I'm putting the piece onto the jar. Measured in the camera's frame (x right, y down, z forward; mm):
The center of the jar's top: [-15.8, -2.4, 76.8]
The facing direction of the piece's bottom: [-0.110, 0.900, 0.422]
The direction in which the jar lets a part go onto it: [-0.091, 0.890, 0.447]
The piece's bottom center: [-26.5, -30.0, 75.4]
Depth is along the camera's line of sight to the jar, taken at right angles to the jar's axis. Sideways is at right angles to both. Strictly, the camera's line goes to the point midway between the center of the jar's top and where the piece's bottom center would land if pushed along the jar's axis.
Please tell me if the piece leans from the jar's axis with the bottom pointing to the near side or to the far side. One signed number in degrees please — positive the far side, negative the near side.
-1

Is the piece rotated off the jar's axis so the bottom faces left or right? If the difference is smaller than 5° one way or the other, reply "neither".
neither

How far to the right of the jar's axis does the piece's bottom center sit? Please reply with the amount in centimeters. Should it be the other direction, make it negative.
-0.99

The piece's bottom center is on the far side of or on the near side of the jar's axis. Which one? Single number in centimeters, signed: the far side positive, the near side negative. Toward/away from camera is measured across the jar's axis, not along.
1.40
